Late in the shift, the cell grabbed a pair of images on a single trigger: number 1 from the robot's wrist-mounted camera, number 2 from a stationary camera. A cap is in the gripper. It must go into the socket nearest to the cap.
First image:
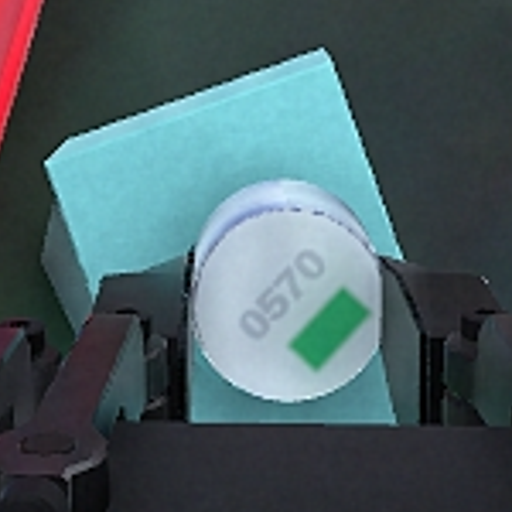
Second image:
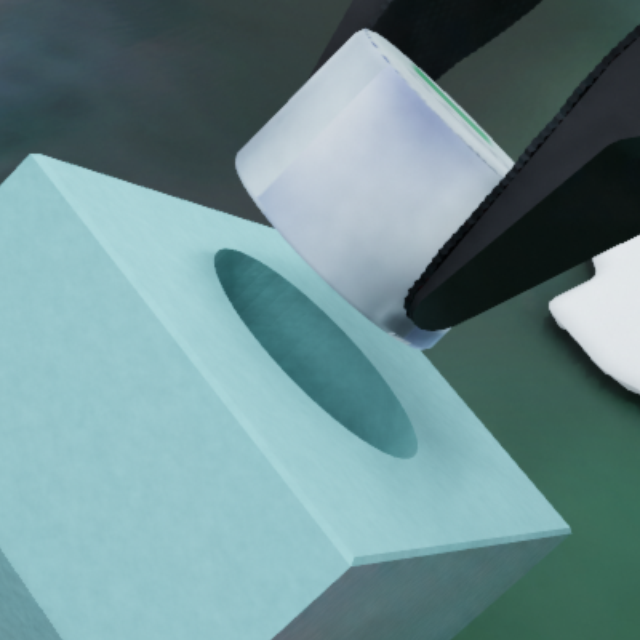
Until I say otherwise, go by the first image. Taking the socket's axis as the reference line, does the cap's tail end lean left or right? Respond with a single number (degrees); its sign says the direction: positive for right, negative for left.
1

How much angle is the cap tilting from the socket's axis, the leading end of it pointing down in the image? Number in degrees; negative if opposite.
-1

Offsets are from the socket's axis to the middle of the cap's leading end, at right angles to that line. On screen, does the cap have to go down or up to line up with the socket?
Down

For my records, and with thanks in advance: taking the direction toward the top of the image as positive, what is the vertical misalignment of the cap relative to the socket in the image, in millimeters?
+8 mm
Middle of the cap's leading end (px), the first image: [283, 270]
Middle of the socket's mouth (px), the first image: [268, 301]
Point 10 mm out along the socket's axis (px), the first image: [268, 316]
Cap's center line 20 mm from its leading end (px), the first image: [287, 301]
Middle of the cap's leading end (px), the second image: [332, 252]
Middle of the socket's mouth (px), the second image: [317, 351]
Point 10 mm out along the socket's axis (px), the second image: [375, 295]
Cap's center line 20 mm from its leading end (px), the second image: [453, 131]
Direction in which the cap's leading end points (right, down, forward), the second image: [-0.69, 0.69, 0.22]
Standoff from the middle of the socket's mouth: 11 mm
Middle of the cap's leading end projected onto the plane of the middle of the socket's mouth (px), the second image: [268, 315]
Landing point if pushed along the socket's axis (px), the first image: [281, 255]
